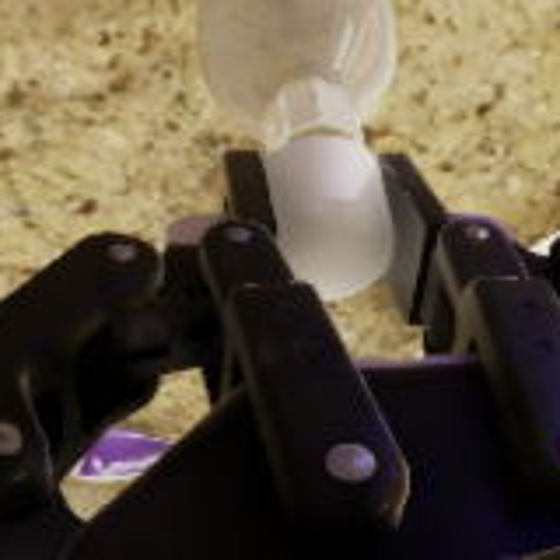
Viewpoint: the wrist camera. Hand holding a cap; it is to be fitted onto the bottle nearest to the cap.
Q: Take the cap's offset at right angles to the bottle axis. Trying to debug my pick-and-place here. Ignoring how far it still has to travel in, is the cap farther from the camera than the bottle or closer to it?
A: Closer

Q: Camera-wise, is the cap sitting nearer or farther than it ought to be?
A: nearer

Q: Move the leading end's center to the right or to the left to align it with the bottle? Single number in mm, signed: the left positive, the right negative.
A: -1.7

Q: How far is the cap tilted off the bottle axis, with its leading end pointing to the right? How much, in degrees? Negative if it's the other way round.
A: 0

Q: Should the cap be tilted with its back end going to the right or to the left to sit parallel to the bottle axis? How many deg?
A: 0 degrees
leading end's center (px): (315, 184)
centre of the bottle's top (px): (319, 160)
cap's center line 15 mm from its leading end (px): (324, 237)
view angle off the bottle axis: 38 degrees
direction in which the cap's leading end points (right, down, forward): [-0.01, -0.64, 0.76]
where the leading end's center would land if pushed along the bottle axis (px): (309, 146)
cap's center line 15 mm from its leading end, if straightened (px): (323, 231)
